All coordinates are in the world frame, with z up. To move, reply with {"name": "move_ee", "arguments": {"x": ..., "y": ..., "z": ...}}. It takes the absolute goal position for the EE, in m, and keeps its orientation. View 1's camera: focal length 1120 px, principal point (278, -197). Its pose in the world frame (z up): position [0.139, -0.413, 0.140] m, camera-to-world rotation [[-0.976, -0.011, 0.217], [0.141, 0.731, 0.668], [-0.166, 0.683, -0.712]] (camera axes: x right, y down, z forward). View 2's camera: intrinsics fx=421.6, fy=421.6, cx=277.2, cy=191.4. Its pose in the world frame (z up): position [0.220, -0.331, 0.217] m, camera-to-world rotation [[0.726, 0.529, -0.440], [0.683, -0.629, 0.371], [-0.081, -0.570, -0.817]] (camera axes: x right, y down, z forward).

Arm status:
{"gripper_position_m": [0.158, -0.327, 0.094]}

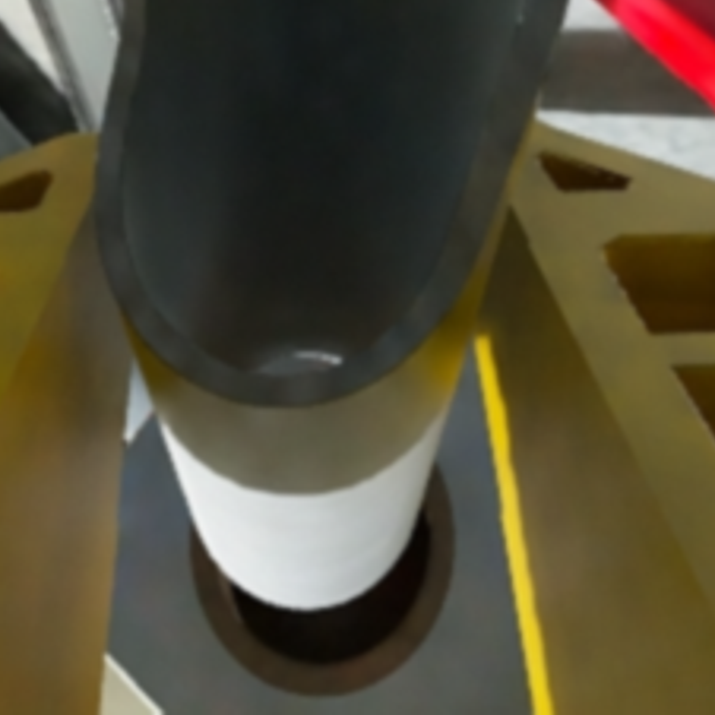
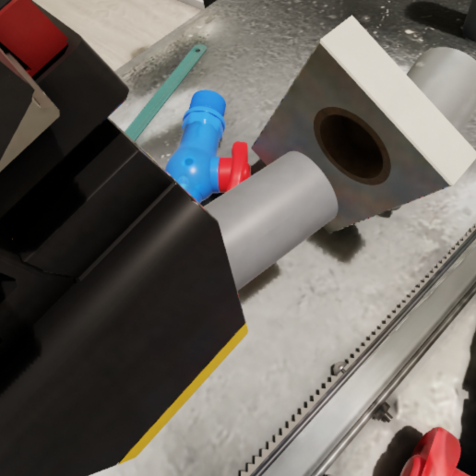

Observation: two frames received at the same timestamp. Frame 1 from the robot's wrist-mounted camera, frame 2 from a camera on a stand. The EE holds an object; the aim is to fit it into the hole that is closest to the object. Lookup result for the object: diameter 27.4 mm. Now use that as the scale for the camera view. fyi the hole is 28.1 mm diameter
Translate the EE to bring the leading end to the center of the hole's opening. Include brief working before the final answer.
Now at [0.158, -0.327, 0.094]
Move by [0.000, 0.021, 0.001]
x: 0.158 + 0.000 = 0.158
y: -0.327 + 0.021 = -0.306
z: 0.094 + 0.001 = 0.095
=> {"name": "move_ee", "arguments": {"x": 0.158, "y": -0.306, "z": 0.095}}
